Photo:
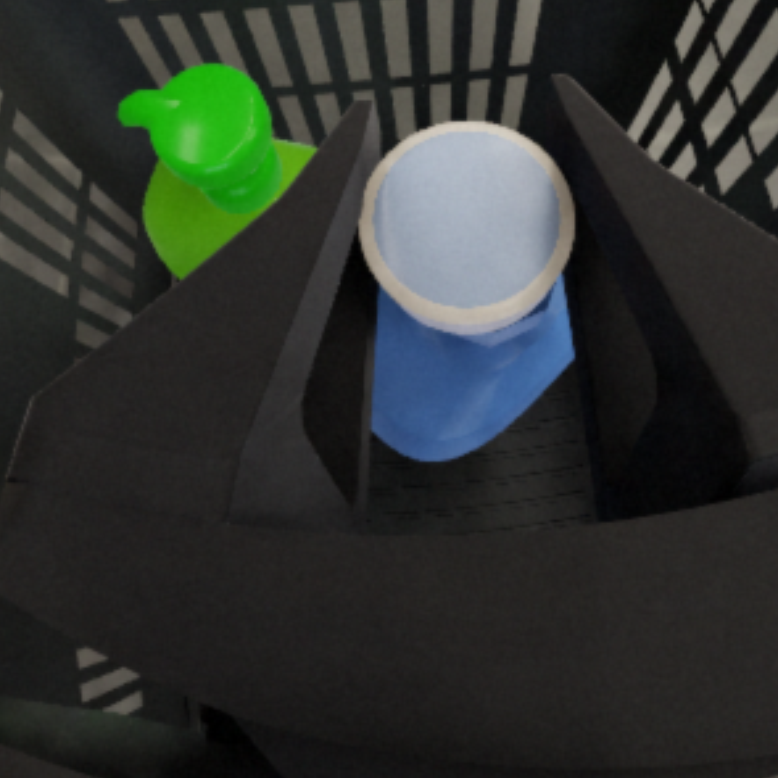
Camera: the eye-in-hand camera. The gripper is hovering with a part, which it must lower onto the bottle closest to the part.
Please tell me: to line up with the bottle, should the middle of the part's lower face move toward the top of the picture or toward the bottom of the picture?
Down

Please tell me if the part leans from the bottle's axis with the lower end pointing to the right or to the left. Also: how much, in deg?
Right, 1°

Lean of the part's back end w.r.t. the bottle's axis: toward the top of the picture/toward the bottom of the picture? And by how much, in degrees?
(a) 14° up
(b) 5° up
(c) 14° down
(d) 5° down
d

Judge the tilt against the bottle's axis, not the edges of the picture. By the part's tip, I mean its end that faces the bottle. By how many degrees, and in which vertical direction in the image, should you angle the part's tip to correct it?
5° down

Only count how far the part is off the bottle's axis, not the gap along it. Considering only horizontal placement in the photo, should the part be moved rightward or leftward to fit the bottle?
It should be moved rightward.

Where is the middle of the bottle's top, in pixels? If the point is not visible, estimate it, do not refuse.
[490, 262]

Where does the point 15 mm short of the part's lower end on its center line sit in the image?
[467, 227]

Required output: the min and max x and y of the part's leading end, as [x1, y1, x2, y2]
[378, 162, 559, 334]

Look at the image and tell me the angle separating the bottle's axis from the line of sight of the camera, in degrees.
15°

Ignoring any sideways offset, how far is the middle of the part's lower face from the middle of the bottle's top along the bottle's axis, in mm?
Can't tell exactly from nearly end-on: probably 0 to 12 mm. A look from the side would settle it.

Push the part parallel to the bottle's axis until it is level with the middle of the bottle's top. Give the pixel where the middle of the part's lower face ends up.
[468, 251]

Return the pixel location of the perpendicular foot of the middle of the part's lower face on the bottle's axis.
[491, 257]

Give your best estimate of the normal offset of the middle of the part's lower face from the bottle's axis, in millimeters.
4 mm
